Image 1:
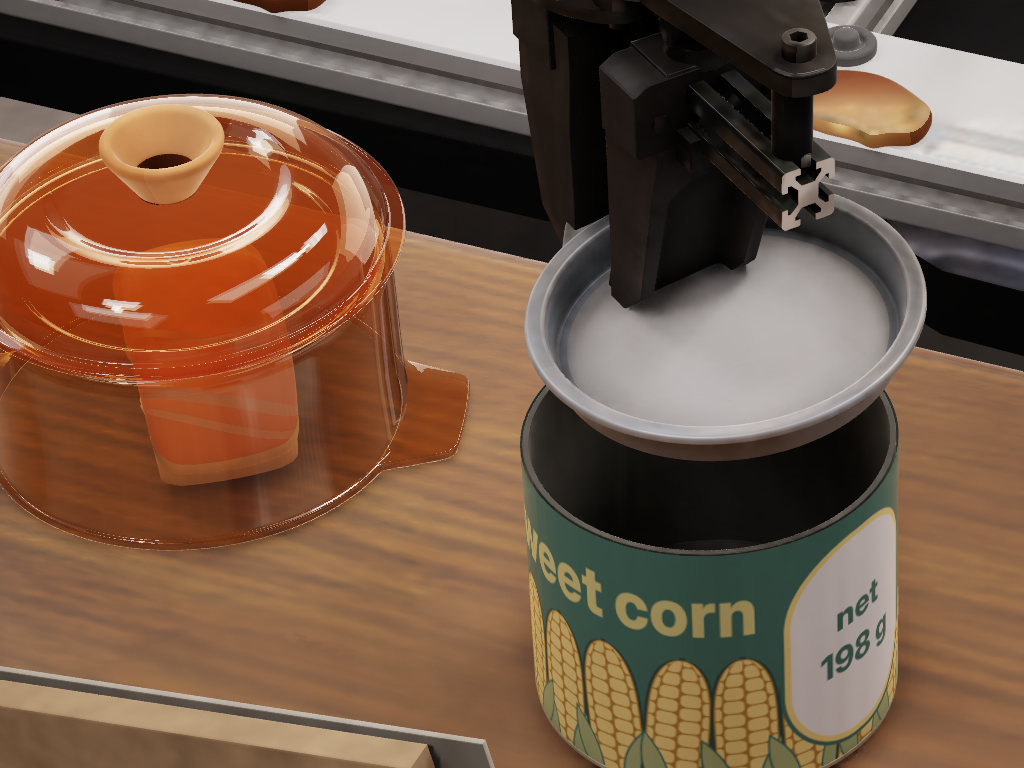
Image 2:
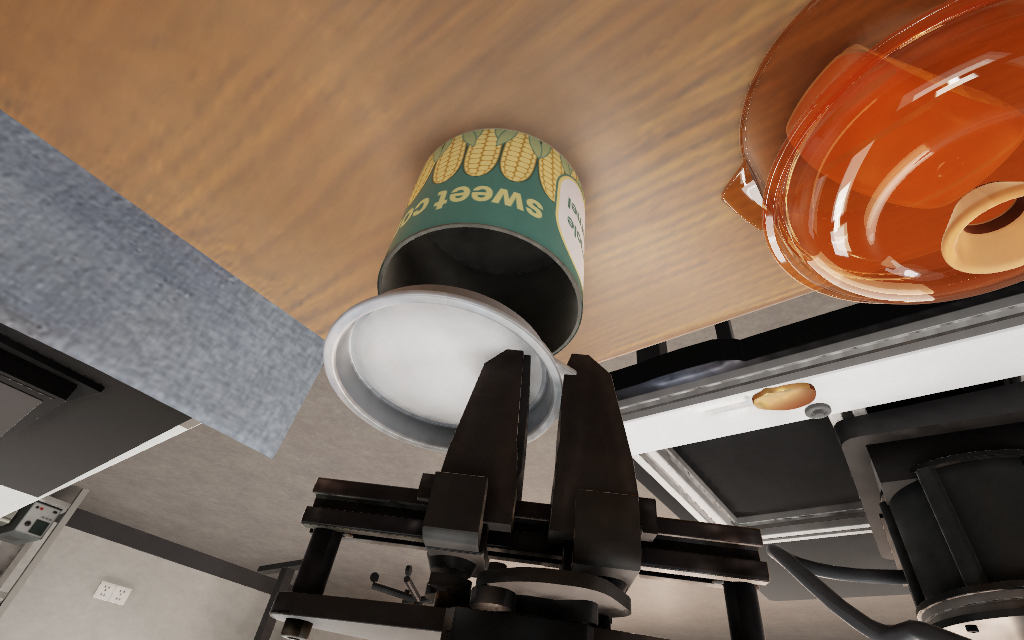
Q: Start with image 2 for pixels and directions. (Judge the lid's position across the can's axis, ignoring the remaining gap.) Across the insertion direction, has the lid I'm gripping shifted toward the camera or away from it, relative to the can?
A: It has shifted away from the camera.

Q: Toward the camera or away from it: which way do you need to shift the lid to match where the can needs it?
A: Toward

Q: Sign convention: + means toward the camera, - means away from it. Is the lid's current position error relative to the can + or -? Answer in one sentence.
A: The error is -.

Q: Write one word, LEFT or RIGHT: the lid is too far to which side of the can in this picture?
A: LEFT

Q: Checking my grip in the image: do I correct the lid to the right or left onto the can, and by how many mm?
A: Right, 5 mm

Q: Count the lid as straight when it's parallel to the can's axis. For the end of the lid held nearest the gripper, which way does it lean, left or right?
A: left

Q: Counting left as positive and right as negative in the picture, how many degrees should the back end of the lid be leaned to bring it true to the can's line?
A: -2°

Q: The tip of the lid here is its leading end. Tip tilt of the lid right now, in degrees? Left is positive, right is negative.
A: -2°

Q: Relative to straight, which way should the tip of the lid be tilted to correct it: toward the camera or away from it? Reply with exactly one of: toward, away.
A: toward

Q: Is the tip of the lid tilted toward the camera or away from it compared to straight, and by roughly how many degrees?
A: Away from the camera, 5°

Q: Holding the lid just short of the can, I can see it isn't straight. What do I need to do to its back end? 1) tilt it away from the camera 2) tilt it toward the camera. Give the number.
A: 1
